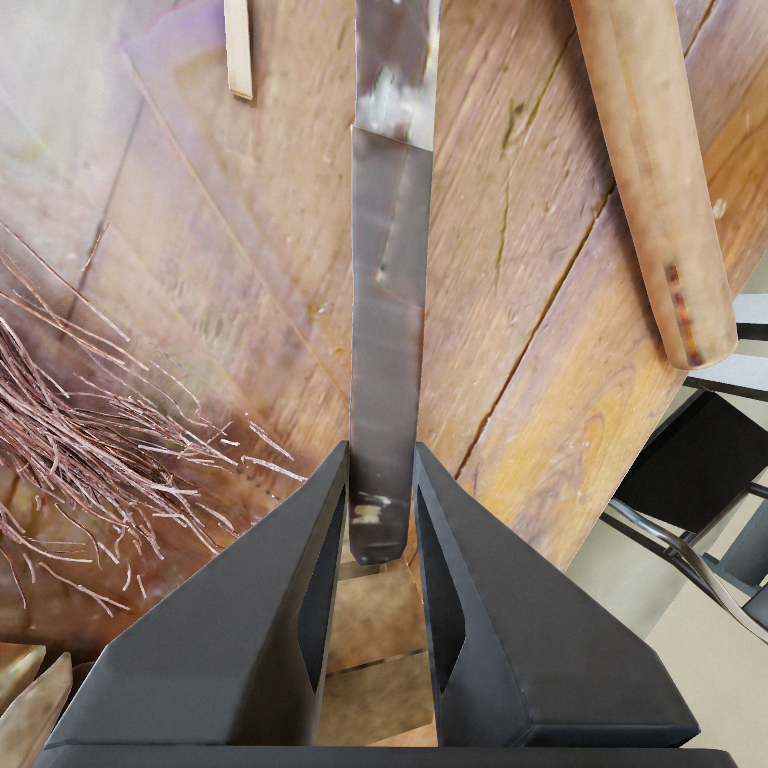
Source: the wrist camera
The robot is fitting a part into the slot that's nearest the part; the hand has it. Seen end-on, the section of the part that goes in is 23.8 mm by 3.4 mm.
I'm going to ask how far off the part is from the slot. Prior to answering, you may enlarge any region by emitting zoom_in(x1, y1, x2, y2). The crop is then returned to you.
zoom_in(190, 350, 490, 650)
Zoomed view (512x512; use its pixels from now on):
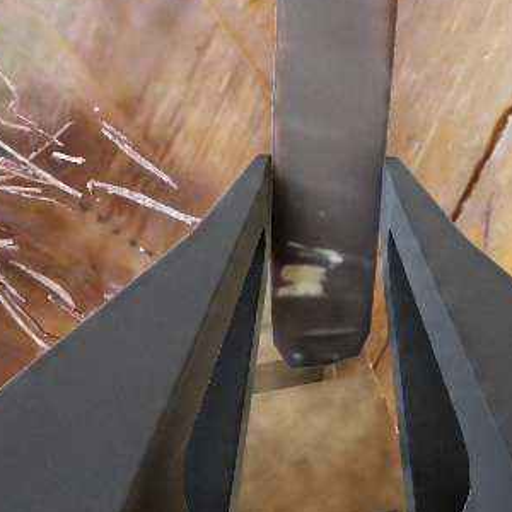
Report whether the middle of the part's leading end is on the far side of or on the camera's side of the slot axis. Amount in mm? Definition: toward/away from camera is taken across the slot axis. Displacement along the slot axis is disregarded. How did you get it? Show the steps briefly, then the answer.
Leading end at [318, 363], slot at [275, 374]
Gap along the axis ≈ 3.0 mm
Pushed straight in, it lands at [318, 373]
Its miss has a component of 0.9 px away from the camera
Scale that way ≈ 3.62 px/mm
Offset = 0.9 / 3.62 = 0.2 mm
=> far side, 0.2 mm
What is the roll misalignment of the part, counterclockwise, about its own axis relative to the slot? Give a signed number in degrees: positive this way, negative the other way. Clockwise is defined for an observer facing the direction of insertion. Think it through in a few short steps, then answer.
Across its leading end, its midline runs from [286, 366] to [350, 360]
Matched to the slot, that would run from [286, 369] to [349, 358]
So it's rolled about 5° clockwise
=> -5
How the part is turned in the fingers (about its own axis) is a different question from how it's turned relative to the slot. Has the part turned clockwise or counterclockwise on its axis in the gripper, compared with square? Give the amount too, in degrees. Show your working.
Across its leading end, its midline runs from [286, 366] to [350, 360]
Square in the fingers, that would run from [286, 362] to [350, 364]
So it's rolled about 9° counterclockwise
=> counterclockwise, 9 degrees
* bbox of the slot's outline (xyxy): [213, 353, 335, 399]
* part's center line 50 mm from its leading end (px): [326, 167]
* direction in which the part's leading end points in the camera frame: [-0.04, 0.97, 0.25]
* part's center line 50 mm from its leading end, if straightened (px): [327, 167]
